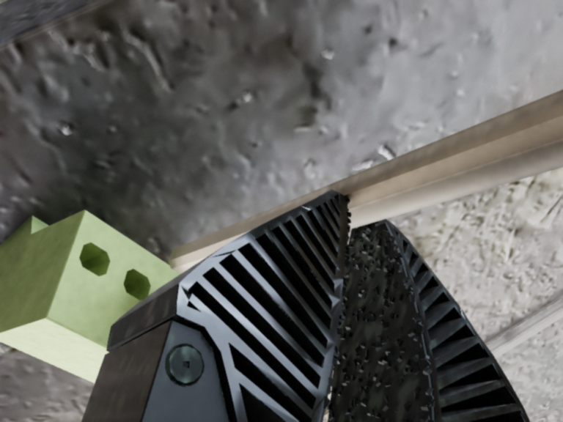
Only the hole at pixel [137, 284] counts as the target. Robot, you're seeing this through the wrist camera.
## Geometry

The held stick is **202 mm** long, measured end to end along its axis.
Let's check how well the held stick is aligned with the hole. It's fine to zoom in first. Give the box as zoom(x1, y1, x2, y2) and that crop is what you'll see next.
zoom(120, 180, 300, 360)
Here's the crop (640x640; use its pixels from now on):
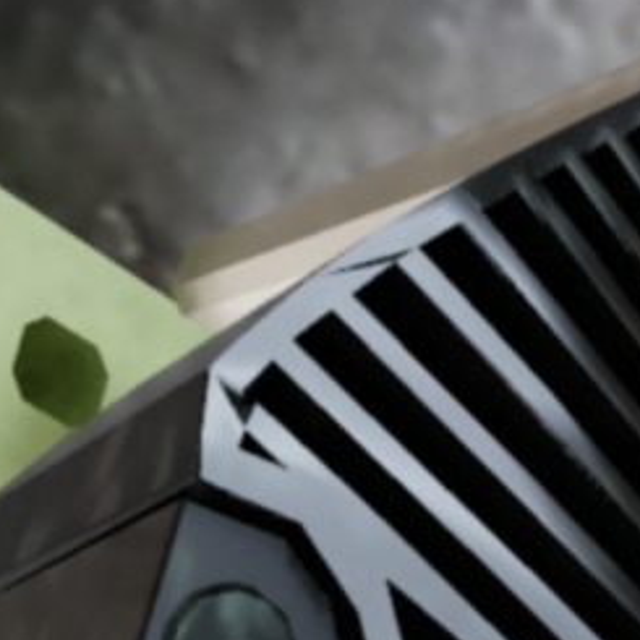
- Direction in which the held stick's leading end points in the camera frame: [-0.50, 0.20, 0.85]
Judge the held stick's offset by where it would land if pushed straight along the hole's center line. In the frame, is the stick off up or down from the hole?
up
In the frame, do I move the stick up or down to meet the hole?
down
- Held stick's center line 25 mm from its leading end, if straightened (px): x=421, y=222
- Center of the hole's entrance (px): x=61, y=373
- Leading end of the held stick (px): x=225, y=289
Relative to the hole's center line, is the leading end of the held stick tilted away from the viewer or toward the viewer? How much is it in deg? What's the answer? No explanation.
Away, 26°
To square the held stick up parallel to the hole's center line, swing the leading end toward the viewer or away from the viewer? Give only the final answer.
Toward
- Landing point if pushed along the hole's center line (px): x=96, y=333
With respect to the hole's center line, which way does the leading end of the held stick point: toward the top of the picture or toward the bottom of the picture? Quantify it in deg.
0°
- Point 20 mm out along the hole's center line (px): x=204, y=325
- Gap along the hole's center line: 18 mm
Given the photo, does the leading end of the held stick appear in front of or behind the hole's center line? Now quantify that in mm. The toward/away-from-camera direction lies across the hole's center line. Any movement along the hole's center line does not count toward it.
Behind, 6 mm
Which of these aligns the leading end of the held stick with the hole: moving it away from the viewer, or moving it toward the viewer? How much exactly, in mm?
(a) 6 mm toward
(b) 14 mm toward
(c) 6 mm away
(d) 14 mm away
a
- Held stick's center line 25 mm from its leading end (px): x=328, y=253
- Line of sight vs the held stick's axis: 22°
